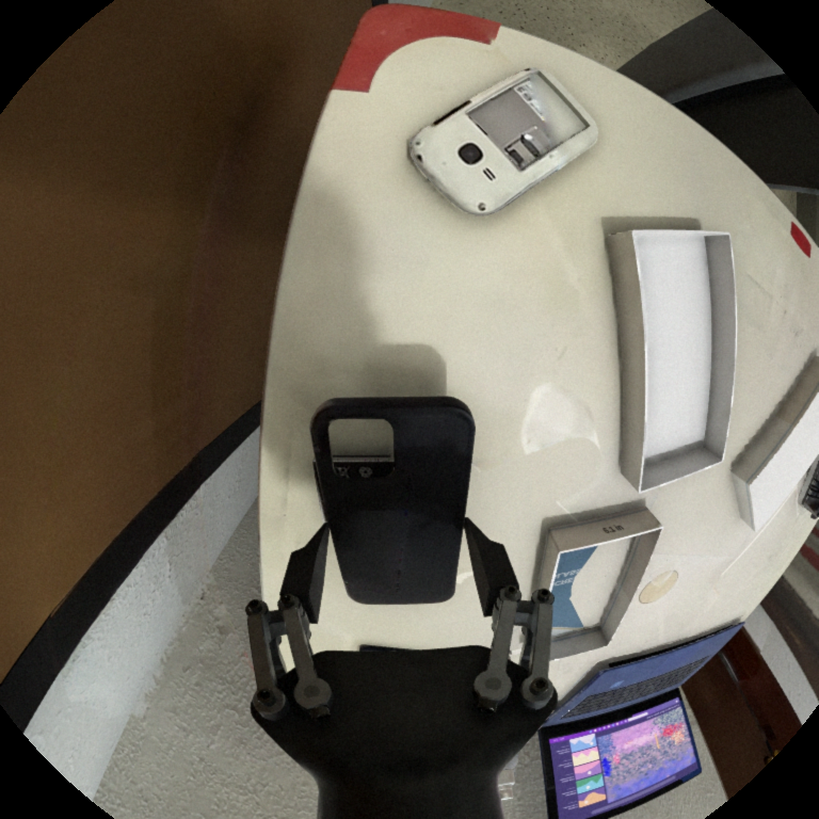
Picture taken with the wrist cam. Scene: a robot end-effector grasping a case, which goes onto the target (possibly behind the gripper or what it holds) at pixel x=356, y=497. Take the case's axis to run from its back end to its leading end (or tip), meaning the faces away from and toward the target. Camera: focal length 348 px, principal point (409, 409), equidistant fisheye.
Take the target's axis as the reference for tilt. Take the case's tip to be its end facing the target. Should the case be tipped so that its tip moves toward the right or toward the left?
Its tip should move toward the right.

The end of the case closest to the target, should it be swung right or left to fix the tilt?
It should be swung right.

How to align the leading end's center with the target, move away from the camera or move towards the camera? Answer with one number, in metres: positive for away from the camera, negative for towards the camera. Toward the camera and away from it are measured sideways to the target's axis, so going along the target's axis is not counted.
0.0056

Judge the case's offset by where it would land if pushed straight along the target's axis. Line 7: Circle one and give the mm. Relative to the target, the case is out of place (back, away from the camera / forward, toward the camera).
Forward, toward the camera, 5.6 mm

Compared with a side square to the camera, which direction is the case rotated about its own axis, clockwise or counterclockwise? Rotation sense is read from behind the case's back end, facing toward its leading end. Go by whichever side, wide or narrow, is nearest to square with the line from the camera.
counterclockwise

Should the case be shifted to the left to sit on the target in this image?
Yes

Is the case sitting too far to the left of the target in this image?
No

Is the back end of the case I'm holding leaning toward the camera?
No.

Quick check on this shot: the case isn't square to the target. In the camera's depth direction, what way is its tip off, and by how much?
Toward the camera, 7°
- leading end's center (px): (397, 519)
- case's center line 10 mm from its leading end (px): (397, 533)
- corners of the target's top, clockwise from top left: (310, 459), (395, 460), (399, 529), (323, 527)
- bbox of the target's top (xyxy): [310, 459, 399, 529]
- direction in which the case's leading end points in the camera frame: [-0.04, -0.48, 0.88]
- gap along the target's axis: 0.0229 m
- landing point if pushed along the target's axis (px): (398, 497)
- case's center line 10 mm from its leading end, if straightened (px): (396, 531)
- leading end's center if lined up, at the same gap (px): (350, 519)
